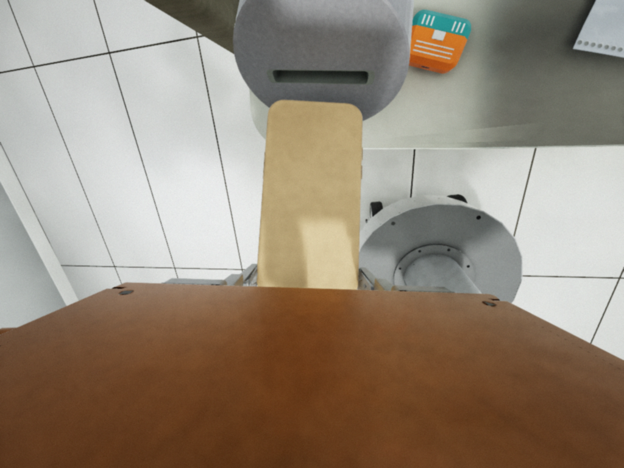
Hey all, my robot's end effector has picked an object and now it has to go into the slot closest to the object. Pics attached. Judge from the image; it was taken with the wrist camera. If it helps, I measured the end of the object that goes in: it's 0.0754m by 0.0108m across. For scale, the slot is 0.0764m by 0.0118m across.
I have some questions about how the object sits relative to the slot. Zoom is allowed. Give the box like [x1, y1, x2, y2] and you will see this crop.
[140, 20, 420, 300]
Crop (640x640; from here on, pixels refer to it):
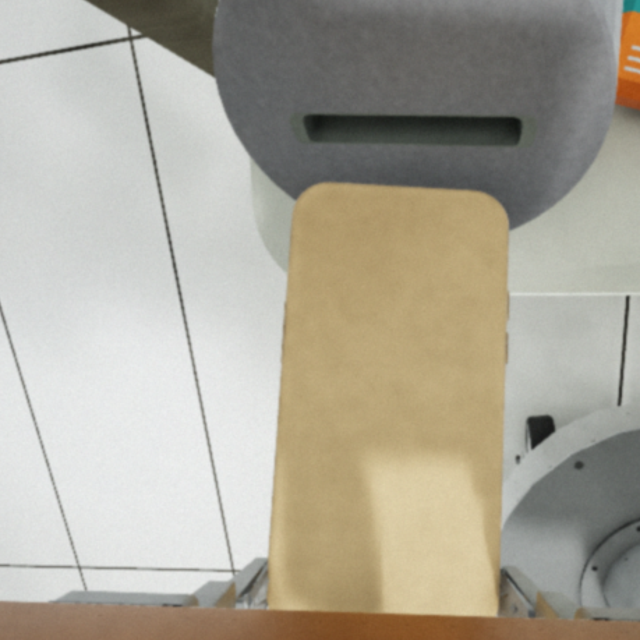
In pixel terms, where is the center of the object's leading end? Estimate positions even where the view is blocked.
(402, 192)
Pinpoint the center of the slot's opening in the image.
(410, 130)
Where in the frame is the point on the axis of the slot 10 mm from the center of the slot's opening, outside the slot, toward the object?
(406, 155)
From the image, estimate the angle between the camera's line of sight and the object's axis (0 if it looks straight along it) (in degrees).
54.7°
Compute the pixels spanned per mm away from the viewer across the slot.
2.4
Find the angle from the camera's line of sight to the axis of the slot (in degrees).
47.4°
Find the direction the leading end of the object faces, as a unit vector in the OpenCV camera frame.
[0.05, -0.99, 0.10]
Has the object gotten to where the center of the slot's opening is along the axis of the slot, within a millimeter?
No
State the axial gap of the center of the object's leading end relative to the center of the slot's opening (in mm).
20.7 mm
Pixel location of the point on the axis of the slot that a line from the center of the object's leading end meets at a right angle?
(403, 183)
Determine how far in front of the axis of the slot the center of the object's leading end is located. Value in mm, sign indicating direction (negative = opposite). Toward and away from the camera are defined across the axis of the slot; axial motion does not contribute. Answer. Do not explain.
-4.3
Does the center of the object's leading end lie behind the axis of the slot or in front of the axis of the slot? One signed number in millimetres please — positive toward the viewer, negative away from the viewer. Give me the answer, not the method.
-4.3
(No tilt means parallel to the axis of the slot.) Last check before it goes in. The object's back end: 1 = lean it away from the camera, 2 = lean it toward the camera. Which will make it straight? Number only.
2
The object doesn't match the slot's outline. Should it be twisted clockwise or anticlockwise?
anticlockwise
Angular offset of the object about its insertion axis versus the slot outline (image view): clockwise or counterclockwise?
clockwise
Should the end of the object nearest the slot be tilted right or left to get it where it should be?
right
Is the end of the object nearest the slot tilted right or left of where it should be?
left
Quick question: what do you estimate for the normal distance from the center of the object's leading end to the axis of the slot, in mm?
4.3 mm
